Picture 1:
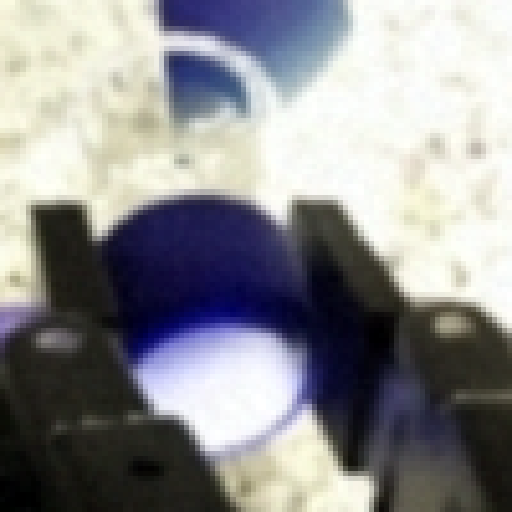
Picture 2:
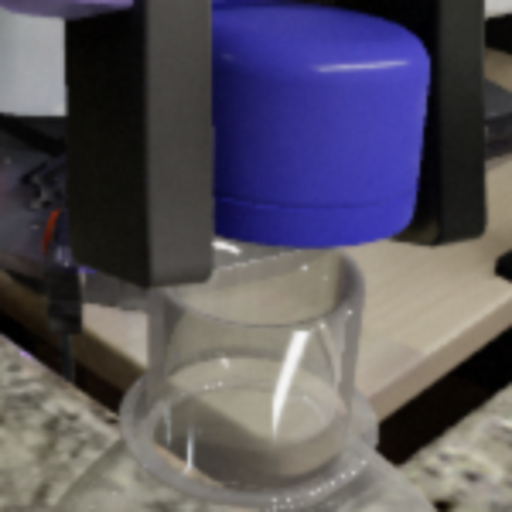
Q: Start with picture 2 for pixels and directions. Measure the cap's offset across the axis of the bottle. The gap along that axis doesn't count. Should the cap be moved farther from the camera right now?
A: Yes
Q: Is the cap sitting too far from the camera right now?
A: No
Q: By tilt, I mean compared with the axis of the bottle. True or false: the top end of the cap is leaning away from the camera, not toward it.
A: True
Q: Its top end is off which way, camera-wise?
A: Away from the camera.
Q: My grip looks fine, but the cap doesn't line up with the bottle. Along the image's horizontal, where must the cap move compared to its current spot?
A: To the left of it.
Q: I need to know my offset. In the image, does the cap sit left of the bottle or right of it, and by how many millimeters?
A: Right of it, 2 mm
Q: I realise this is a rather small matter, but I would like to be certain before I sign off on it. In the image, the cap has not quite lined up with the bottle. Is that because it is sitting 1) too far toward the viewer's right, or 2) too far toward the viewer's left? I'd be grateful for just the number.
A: 1
